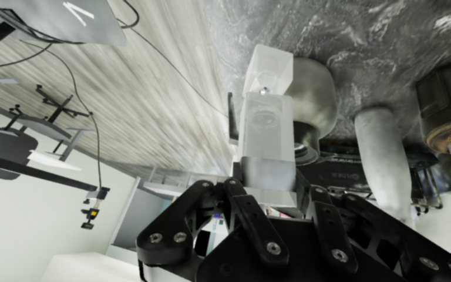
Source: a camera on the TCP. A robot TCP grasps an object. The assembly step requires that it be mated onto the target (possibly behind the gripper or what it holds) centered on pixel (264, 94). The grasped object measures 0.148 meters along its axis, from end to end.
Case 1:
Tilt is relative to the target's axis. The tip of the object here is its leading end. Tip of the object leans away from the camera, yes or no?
No

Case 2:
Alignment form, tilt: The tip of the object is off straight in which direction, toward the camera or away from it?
The tip is off straight by 7° toward the camera.

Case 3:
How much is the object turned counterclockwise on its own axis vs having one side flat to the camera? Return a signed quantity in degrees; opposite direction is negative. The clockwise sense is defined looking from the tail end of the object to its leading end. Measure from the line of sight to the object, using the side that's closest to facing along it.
-14

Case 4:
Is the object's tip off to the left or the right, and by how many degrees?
The left, 4°
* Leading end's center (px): (263, 106)
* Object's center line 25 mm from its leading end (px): (263, 125)
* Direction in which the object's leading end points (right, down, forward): [0.09, -0.93, 0.36]
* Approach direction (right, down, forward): [0.19, -0.87, 0.46]
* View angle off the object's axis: 57 deg
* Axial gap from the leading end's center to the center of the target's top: 18 mm
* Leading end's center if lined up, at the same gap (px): (263, 106)
